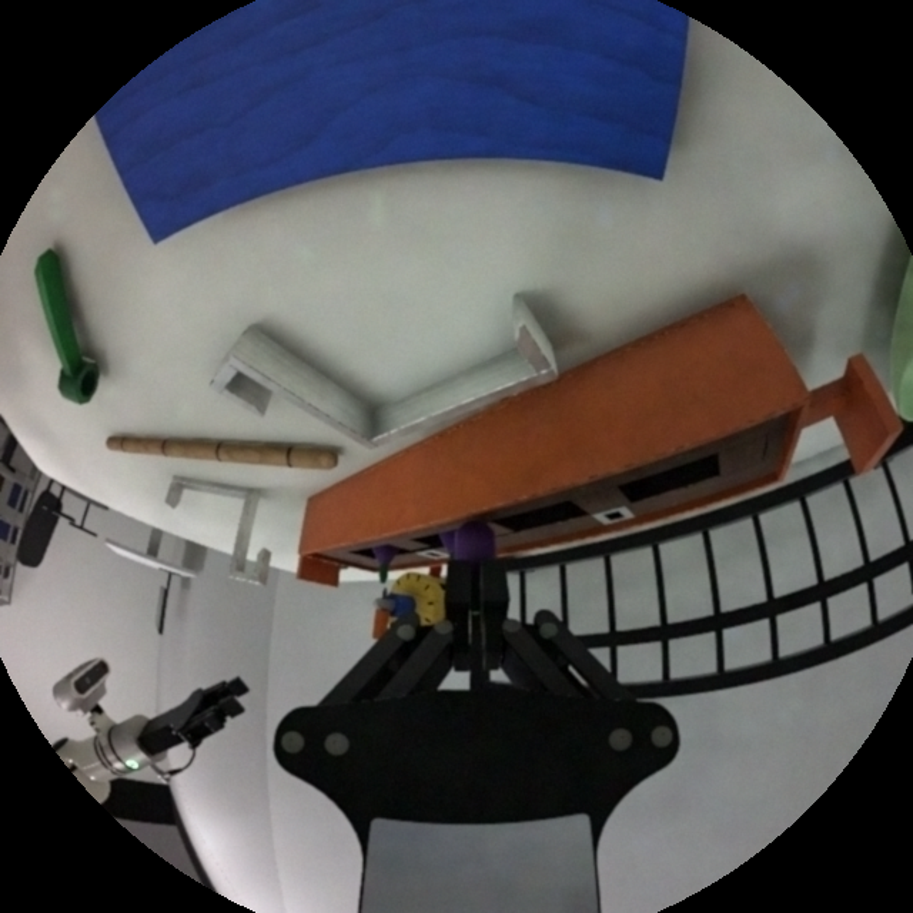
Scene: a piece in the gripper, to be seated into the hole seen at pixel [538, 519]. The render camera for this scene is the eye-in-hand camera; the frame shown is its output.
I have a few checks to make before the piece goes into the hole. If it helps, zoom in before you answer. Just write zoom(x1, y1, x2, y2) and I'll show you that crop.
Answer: zoom(220, 350, 630, 760)
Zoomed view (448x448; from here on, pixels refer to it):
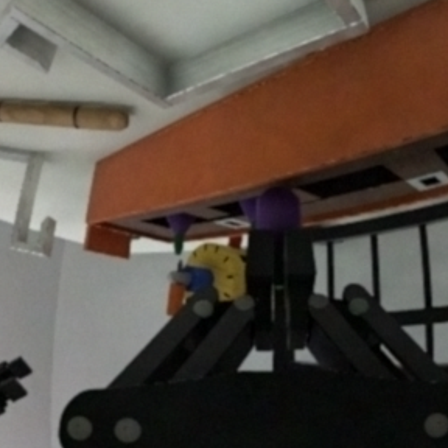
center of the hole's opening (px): x=347, y=184
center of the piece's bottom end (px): x=278, y=193
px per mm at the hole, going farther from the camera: 0.9
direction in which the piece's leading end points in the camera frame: [0.02, -0.76, 0.65]
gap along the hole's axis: 3 mm
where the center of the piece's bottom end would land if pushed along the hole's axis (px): x=278, y=184
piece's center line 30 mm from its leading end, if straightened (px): x=277, y=278
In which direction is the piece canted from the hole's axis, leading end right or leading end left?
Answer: left
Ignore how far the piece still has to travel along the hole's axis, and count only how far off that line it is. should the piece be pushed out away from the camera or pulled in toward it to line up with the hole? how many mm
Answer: pushed out away from the camera, 4 mm
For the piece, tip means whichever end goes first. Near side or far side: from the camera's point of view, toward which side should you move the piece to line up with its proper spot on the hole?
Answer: Far side
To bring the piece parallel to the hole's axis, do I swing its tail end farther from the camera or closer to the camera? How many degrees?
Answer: farther, 12°
